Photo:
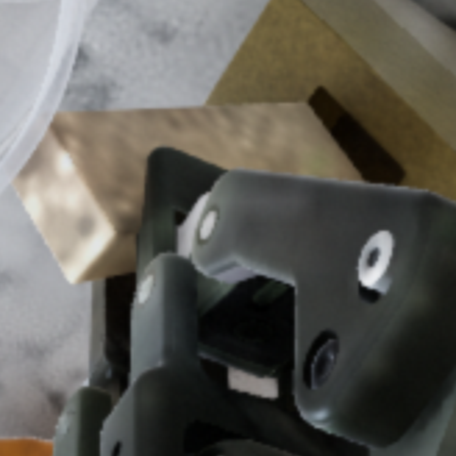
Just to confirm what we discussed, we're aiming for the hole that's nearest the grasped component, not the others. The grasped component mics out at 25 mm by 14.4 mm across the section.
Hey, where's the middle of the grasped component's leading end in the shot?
[319, 168]
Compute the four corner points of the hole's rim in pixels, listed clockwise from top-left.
[319, 83], [407, 172], [360, 233], [277, 143]
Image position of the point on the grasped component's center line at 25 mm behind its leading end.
[244, 177]
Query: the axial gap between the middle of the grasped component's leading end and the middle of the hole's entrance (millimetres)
4.7
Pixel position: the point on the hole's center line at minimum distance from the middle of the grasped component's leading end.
[327, 159]
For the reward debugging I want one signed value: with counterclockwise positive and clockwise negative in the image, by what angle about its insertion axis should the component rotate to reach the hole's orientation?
8°
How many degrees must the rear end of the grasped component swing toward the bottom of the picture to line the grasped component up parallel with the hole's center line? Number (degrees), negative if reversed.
0
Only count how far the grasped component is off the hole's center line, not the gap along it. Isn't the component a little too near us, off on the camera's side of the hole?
No
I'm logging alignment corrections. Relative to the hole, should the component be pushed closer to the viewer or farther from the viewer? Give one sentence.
It should be pushed closer to the viewer.
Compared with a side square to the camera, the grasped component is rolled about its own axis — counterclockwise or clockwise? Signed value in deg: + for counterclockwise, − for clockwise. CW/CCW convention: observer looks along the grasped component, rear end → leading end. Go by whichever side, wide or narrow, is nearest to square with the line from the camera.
34
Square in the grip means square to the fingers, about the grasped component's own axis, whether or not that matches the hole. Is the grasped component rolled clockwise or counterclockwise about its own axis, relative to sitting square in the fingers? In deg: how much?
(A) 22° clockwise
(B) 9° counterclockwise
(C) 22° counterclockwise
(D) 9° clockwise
D
